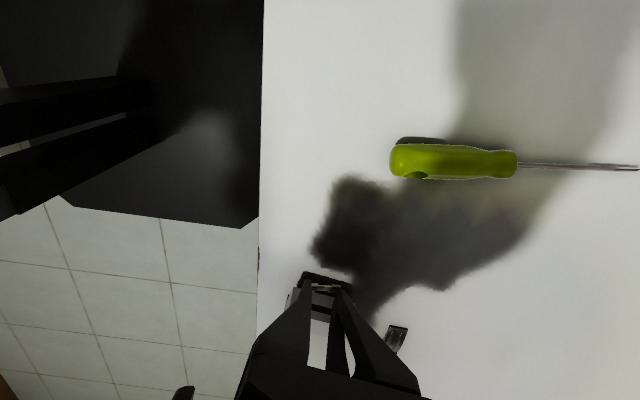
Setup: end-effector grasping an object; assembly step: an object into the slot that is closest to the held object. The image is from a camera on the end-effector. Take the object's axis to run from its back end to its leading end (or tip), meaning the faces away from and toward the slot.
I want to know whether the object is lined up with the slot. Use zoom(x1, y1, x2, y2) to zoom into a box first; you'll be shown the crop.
zoom(250, 250, 350, 350)
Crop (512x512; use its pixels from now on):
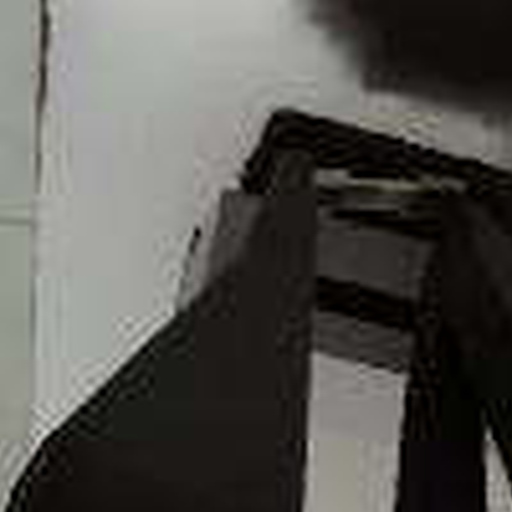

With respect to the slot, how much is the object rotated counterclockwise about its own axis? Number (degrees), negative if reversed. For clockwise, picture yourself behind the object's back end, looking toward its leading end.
12

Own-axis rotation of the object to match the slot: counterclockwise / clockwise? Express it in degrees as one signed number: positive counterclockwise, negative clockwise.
-12

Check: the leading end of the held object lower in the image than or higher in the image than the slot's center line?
higher

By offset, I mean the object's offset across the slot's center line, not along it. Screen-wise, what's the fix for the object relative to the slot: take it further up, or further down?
Take it further down on the screen.

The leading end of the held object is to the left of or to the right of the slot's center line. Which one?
left

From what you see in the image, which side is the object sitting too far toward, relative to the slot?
The left

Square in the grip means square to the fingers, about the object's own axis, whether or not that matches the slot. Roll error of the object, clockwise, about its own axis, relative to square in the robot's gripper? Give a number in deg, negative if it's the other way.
-13
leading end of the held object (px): (363, 208)
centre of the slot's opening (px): (351, 300)
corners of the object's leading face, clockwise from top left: (284, 193), (439, 203), (440, 223), (284, 214)
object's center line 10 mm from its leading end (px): (385, 183)
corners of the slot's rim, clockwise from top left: (279, 265), (428, 305), (424, 335), (273, 295)
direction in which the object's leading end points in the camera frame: [-0.27, 0.56, 0.78]
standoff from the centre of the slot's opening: 20.8 mm
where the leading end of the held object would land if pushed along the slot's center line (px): (322, 269)
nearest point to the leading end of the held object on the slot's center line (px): (395, 241)
